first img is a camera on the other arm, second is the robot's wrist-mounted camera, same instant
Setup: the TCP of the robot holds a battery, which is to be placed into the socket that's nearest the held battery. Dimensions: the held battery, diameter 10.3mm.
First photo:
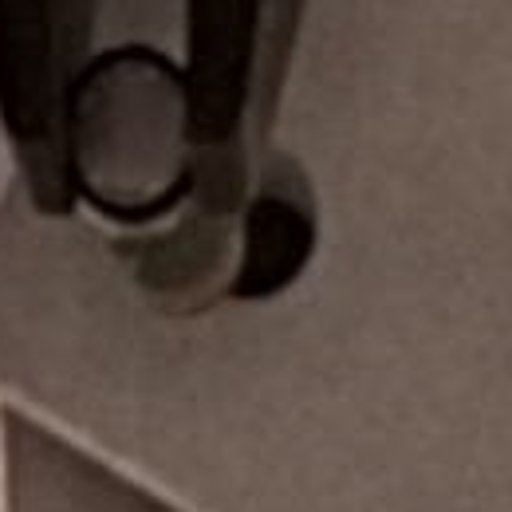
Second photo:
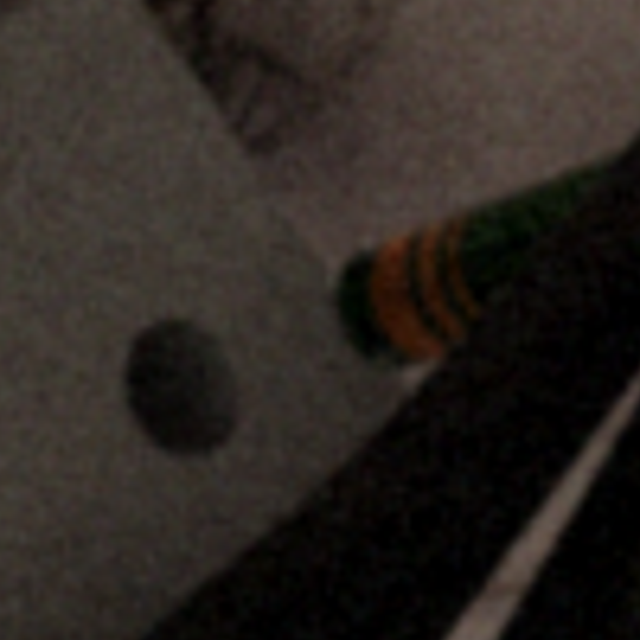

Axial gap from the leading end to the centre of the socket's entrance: 18.0 mm
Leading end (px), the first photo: [184, 247]
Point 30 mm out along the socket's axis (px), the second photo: [422, 298]
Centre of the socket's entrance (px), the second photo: [183, 388]
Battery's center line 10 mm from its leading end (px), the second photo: [462, 282]
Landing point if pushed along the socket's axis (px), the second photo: [239, 364]
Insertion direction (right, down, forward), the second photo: [-0.71, 0.25, 0.66]

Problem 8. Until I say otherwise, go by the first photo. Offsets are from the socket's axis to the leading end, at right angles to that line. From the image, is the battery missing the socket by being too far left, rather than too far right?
Yes

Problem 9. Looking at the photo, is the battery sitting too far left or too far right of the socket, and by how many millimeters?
Too far left, 4.8 mm
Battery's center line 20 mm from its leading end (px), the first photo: [162, 199]

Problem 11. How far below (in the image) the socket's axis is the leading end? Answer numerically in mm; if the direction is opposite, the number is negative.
4.7

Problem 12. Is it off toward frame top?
No
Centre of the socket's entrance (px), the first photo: [251, 220]

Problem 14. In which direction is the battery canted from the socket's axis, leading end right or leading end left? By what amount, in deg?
1° right
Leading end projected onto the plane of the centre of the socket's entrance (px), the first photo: [197, 283]
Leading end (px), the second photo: [374, 313]
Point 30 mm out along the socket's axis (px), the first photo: [236, 147]
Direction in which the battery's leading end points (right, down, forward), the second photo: [-0.72, 0.23, 0.65]

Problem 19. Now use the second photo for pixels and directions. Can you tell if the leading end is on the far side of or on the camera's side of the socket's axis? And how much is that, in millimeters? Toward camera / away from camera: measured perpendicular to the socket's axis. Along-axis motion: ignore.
6.7 mm to the far side

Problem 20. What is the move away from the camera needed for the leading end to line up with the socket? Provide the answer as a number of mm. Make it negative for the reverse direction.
-6.7
